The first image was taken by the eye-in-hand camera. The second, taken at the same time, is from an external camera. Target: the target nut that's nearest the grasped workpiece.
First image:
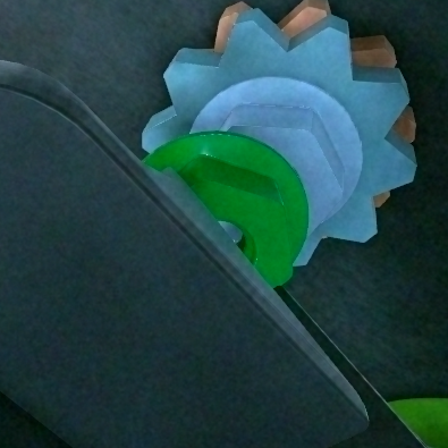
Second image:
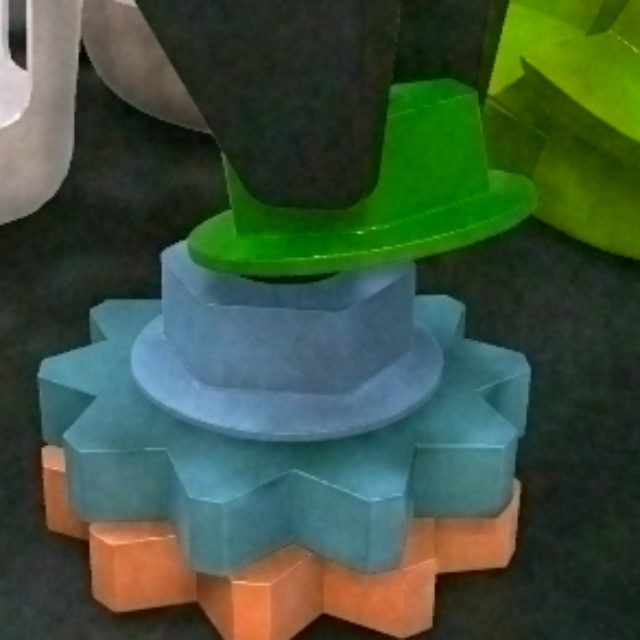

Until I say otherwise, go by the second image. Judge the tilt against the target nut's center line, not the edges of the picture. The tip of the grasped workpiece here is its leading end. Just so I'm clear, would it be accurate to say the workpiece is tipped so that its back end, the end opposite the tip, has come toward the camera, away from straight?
No
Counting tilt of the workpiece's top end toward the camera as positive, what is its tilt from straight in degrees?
-9°
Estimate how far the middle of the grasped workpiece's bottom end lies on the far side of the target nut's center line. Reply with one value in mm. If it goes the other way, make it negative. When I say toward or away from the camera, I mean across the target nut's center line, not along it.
-6.2
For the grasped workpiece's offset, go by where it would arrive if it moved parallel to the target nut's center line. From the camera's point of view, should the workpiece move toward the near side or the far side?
Toward the far side.
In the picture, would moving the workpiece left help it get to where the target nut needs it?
Yes
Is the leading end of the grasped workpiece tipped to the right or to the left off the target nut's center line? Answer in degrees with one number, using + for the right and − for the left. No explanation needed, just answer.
10
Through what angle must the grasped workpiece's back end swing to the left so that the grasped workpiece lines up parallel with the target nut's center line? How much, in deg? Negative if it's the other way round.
-10
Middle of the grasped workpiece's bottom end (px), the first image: [211, 219]
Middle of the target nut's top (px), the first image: [265, 189]
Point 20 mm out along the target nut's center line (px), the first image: [252, 251]
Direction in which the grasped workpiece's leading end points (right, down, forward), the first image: [0.01, -0.47, 0.88]
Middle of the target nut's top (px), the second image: [287, 258]
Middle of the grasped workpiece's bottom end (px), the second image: [359, 228]
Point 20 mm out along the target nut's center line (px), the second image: [288, 72]
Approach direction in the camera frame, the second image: [0.02, 0.91, 0.40]
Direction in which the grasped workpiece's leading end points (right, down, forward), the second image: [0.18, 0.96, 0.23]
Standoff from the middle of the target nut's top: 6.1 mm
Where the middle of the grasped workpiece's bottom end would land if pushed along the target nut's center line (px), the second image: [358, 284]
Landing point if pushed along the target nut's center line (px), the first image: [217, 203]
